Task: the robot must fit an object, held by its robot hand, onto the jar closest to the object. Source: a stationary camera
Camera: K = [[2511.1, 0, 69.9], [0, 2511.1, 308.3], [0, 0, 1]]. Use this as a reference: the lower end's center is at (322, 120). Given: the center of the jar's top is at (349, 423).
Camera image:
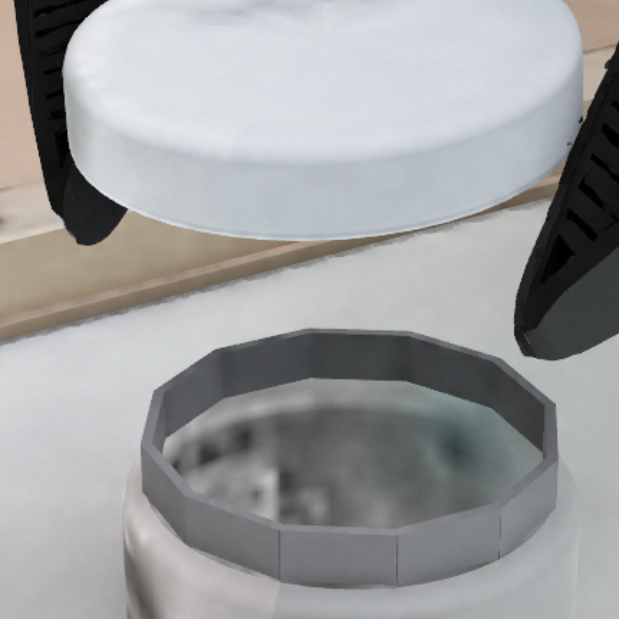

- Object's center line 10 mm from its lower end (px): (319, 41)
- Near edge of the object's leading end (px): (320, 241)
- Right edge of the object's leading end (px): (582, 109)
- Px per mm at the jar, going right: 8.0
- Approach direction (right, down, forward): [0.04, 0.89, 0.45]
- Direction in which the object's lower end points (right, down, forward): [0.09, 0.87, 0.49]
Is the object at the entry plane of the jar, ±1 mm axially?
No
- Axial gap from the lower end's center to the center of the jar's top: 43.8 mm
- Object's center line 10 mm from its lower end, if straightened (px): (322, 39)
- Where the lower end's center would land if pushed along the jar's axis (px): (321, 445)
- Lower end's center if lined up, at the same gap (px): (352, 102)
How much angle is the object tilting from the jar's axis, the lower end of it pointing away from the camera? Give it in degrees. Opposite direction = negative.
3
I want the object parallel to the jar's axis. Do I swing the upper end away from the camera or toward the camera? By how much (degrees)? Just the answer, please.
Away, 3°
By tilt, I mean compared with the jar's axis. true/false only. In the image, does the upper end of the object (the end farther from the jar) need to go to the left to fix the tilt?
false
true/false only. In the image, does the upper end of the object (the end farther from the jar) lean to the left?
true
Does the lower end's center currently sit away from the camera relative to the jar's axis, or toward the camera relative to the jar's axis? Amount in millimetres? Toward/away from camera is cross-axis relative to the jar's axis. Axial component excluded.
Toward, 5.5 mm
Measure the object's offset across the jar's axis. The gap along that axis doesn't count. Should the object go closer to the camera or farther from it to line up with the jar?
Farther
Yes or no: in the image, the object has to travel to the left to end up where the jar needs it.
No
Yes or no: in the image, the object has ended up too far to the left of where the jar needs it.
Yes
